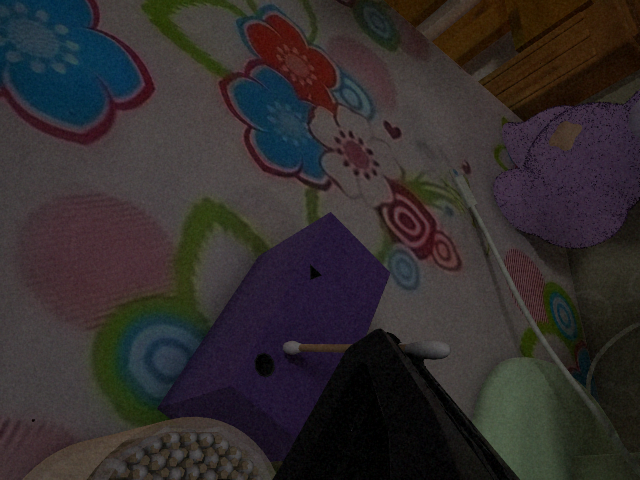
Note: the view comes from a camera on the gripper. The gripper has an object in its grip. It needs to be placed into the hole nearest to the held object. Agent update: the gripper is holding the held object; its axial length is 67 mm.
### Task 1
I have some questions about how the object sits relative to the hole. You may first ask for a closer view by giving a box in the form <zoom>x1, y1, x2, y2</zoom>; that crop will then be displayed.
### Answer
<zoom>230, 280, 360, 410</zoom>
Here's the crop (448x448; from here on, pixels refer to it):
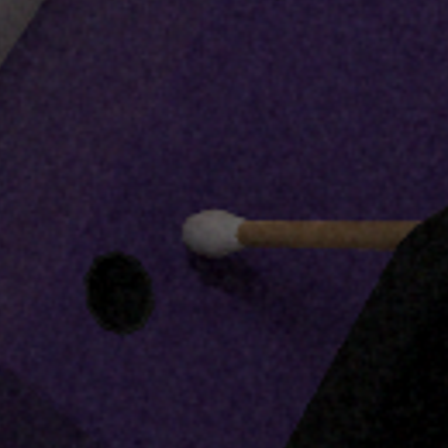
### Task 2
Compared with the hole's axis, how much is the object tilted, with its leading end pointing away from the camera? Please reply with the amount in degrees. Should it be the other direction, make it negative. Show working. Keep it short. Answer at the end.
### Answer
Leading end at (190, 232)
30 mm back along its center line: (386, 236)
If it were straight, that would be at (412, 152)
The difference has a component of 43.7 px closer to the camera
At about 9.09 px/mm, that's 43.7 / 9.09 = 4.8 mm
Its tail end leans asin(4.8 / 30) = 9° that way, so its leading end points farther from the camera
Answer: 9
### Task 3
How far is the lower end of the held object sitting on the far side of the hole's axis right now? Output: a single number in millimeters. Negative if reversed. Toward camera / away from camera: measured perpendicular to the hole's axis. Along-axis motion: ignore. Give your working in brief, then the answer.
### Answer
Leading end at (190, 232), hole at (119, 292)
Gap along the axis ≈ 4.9 mm
Pushed straight in, it lands at (159, 244)
Its miss has a component of 52.6 px farther from the camera
Scale that way ≈ 8.94 px/mm
Offset = 52.6 / 8.94 = 5.9 mm
Answer: 5.9
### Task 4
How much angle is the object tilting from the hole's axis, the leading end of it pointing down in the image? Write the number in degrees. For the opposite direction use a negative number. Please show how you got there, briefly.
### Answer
Leading end at (190, 232)
30 mm back along its center line: (386, 236)
If it were straight, that would be at (412, 152)
The difference has a component of 70.3 px down in the image
At about 13.06 px/mm, that's 70.3 / 13.06 = 5.4 mm
Its tail end leans asin(5.4 / 30) = 10° that way, so its leading end points up in the image
Answer: -10
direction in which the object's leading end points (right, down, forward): [-0.56, 0.16, 0.81]
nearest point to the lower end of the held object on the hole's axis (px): (150, 282)
